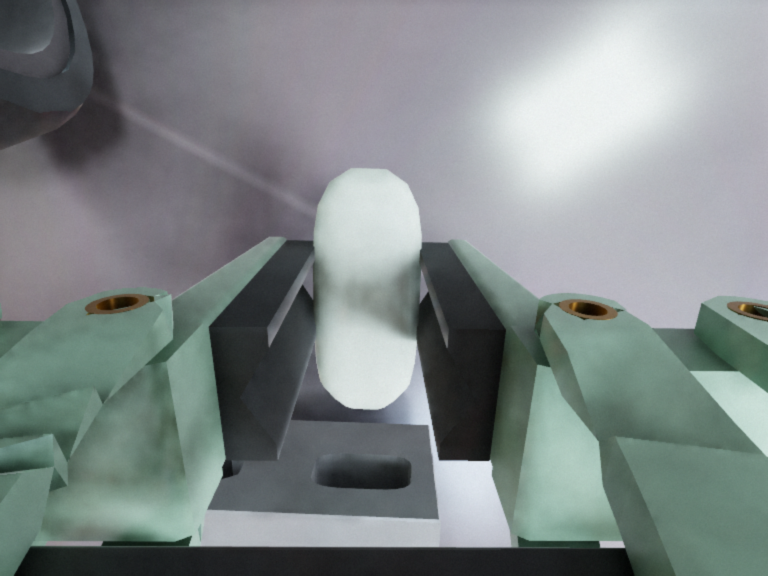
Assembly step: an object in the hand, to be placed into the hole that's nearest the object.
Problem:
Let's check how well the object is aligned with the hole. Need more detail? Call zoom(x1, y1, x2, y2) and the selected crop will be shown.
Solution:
zoom(120, 116, 580, 576)
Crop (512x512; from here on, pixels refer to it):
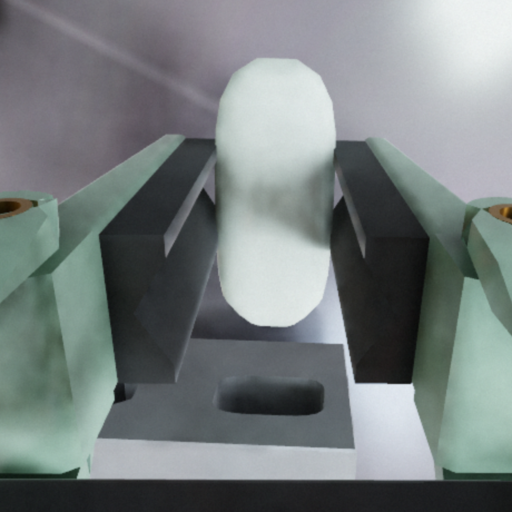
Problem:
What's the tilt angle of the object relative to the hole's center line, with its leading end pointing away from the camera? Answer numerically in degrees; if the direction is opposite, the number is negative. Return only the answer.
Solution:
-1.7
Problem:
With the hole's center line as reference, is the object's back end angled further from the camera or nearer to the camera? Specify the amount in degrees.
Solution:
Further, 1.7°
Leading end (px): [272, 322]
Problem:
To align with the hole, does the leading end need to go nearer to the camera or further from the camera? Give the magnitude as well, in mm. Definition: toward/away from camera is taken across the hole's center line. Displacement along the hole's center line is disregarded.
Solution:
Nearer, 1.8 mm
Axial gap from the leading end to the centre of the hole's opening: 17.8 mm
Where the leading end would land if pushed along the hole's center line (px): [272, 389]
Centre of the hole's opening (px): [269, 394]
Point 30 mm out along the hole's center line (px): [270, 277]
